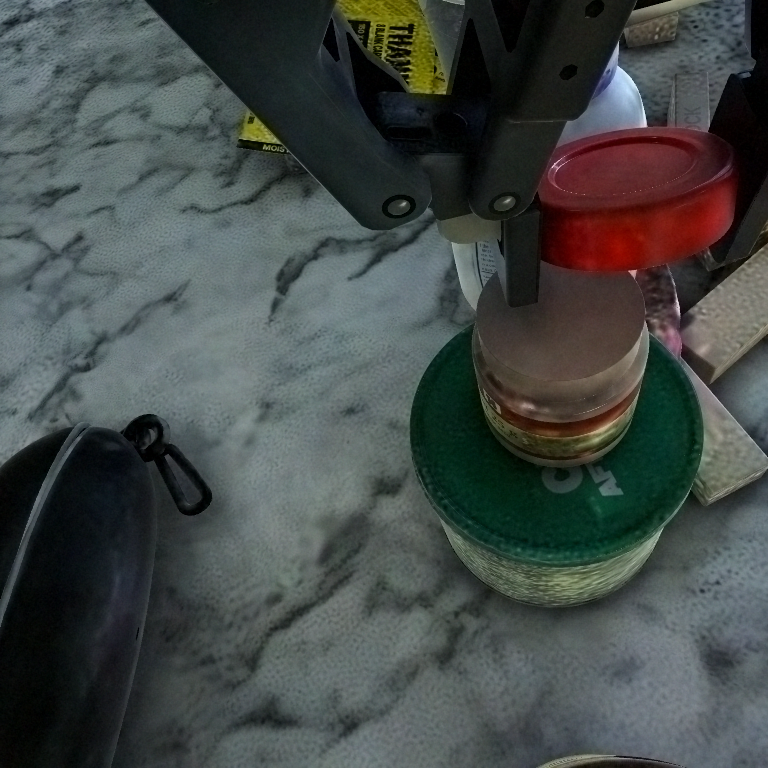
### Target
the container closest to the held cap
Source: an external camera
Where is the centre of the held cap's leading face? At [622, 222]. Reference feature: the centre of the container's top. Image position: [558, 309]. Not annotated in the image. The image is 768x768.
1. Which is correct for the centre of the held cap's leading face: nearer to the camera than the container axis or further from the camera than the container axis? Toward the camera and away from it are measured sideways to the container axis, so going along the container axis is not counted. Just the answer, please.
Further
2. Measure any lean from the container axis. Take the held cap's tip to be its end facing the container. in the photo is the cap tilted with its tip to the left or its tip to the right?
right
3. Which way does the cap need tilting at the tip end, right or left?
Left
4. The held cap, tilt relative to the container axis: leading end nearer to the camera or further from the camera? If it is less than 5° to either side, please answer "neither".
Nearer
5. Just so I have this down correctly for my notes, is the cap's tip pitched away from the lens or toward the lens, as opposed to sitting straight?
Toward
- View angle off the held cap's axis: 63.9°
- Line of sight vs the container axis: 34.2°
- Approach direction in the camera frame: [0.21, 0.47, 0.86]
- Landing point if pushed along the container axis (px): [615, 272]
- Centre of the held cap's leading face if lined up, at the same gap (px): [559, 262]
